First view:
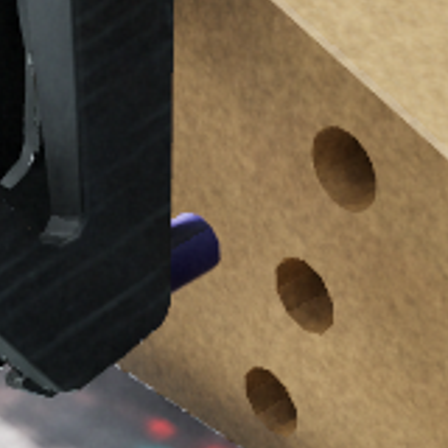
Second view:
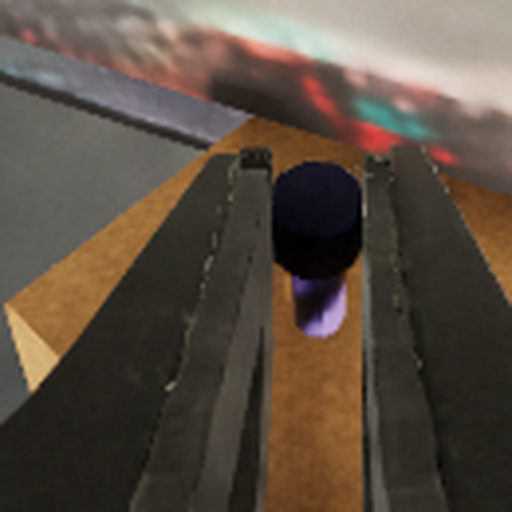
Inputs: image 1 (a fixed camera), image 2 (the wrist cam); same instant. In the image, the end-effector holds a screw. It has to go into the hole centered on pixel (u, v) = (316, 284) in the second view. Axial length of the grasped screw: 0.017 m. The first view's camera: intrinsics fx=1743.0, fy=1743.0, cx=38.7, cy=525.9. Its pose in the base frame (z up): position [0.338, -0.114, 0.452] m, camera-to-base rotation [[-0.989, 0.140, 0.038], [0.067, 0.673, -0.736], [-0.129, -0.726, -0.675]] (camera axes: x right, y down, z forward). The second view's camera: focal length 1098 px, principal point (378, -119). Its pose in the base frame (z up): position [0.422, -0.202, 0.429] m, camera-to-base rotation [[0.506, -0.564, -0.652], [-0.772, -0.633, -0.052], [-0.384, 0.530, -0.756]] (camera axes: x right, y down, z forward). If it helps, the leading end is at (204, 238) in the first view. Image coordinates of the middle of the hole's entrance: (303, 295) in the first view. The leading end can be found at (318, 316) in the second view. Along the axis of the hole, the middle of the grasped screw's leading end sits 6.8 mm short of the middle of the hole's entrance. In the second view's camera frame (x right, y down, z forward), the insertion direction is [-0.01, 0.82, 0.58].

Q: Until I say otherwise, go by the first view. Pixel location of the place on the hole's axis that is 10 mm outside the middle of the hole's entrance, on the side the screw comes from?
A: (210, 350)
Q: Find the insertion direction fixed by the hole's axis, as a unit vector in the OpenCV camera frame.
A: [0.80, -0.48, 0.37]
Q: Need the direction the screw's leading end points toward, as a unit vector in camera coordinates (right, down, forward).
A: [0.79, -0.50, 0.35]
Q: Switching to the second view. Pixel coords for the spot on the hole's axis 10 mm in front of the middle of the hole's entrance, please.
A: (314, 223)
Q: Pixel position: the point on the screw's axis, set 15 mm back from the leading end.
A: (315, 211)
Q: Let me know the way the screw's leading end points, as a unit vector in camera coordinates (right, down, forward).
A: [-0.01, 0.83, 0.56]
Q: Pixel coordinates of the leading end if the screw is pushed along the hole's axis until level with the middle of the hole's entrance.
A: (320, 357)
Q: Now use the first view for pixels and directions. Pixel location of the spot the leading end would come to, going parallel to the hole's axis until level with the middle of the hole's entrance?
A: (268, 202)
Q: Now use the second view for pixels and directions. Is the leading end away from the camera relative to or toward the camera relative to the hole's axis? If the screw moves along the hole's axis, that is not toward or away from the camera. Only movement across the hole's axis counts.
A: toward
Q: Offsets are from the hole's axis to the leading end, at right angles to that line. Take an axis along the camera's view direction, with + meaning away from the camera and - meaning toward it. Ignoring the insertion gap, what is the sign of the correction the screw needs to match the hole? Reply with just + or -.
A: +
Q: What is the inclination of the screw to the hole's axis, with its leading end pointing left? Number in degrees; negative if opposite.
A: 0
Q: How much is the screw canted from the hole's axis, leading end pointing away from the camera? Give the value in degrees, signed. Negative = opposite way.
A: -1
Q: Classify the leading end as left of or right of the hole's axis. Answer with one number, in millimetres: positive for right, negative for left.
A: 0
